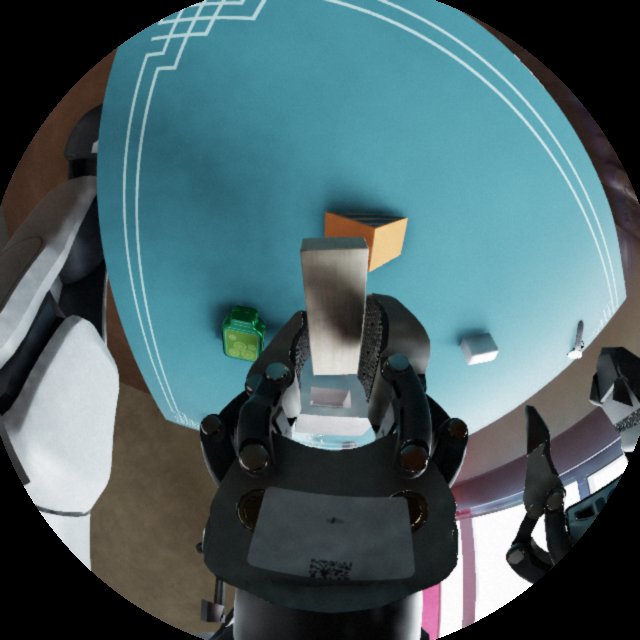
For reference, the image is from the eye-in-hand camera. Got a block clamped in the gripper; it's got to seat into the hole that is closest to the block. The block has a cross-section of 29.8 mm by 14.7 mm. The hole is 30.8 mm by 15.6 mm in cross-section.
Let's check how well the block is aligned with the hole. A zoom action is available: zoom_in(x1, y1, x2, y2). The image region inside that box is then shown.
zoom_in(230, 260, 470, 500)
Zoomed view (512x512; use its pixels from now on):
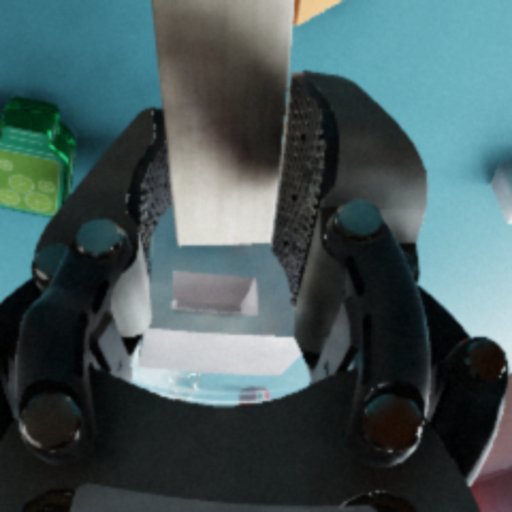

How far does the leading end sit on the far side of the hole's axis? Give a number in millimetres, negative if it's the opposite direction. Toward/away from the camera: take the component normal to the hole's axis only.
9.8

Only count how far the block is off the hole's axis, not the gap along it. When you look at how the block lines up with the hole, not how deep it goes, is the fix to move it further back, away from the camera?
No

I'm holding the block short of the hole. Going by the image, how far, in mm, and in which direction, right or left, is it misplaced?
5.7 mm, left

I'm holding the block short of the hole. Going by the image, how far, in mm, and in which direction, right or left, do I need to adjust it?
5.7 mm, right

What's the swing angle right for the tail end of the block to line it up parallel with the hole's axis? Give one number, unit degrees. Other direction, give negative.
12

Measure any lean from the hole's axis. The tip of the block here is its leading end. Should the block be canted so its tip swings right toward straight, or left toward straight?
Left

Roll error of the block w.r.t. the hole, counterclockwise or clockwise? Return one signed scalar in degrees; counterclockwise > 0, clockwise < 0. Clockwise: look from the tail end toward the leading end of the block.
1

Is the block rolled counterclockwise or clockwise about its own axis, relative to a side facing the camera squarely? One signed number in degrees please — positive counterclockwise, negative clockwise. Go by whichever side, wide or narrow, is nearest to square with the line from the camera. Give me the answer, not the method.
2
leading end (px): (223, 227)
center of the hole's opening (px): (215, 293)
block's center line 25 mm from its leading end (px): (223, 175)
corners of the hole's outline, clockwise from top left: (173, 270), (255, 277), (258, 315), (171, 308)
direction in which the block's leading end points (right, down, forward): [0.05, 0.75, 0.66]
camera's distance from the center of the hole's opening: 18.2 cm
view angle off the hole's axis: 30°
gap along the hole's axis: 25.9 mm
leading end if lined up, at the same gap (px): (231, 256)
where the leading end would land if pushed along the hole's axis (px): (209, 266)
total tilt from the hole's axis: 12°
